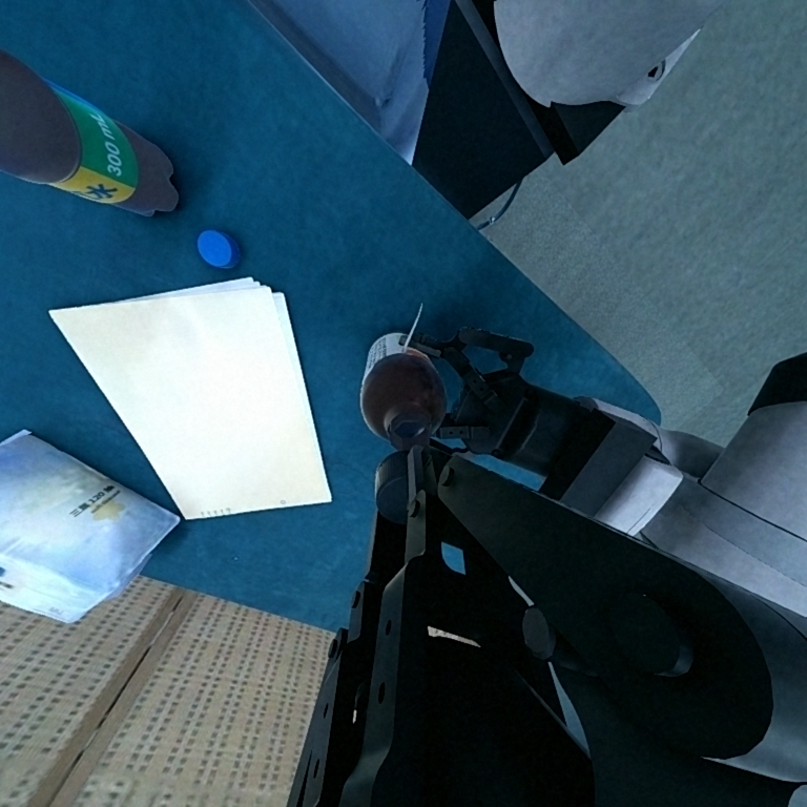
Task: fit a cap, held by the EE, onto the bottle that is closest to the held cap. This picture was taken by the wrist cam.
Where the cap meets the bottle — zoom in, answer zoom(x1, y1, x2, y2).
zoom(320, 390, 450, 520)
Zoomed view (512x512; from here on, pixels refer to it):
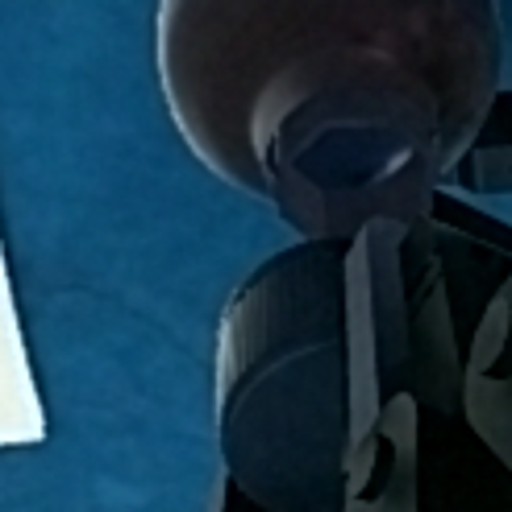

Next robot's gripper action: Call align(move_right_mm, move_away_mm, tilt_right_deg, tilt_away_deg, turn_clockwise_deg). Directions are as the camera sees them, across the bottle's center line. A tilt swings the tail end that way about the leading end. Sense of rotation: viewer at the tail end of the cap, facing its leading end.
align(5.8, -7.4, 1, 1, 0)

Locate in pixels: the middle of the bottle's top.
x=357, y=186

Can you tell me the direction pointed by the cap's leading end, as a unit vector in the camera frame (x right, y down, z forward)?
[-0.06, -0.39, 0.92]

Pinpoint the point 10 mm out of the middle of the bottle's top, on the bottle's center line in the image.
x=364, y=224

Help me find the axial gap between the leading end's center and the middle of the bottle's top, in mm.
22.7 mm

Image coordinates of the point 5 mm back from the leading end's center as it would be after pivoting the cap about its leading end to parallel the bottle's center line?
x=340, y=359

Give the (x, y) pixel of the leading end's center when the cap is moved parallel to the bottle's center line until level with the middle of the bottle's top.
x=324, y=234

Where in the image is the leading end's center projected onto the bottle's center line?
x=374, y=280
